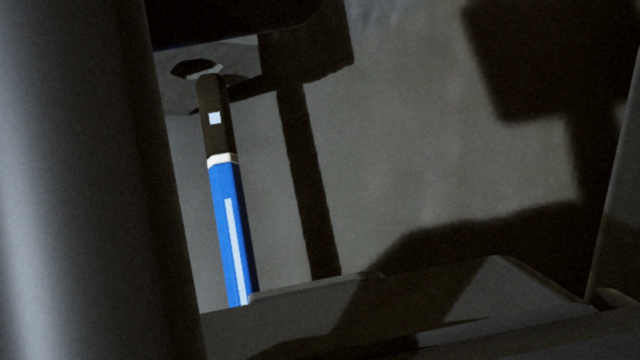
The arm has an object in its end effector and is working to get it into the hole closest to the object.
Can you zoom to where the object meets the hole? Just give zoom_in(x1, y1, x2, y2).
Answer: zoom_in(130, 20, 290, 180)
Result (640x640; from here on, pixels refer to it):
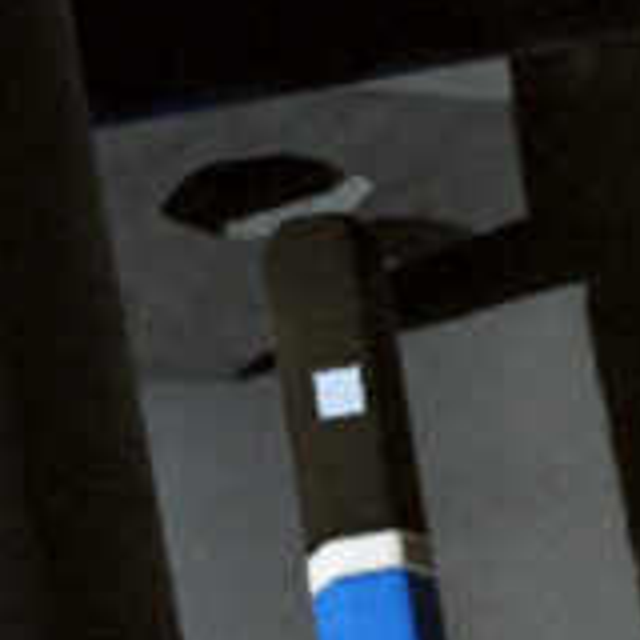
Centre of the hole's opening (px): (265, 197)
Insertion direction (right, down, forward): [-0.16, -0.96, 0.22]

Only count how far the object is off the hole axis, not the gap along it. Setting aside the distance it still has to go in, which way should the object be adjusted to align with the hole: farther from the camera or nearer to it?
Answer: Nearer

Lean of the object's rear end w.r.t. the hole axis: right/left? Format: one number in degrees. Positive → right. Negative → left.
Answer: 1

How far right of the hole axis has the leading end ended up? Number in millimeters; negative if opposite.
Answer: 3.1

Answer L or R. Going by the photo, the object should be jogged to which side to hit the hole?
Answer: L
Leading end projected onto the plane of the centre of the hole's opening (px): (314, 202)
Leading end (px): (316, 223)
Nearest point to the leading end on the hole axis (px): (268, 218)
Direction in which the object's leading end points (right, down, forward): [-0.18, -0.95, 0.24]
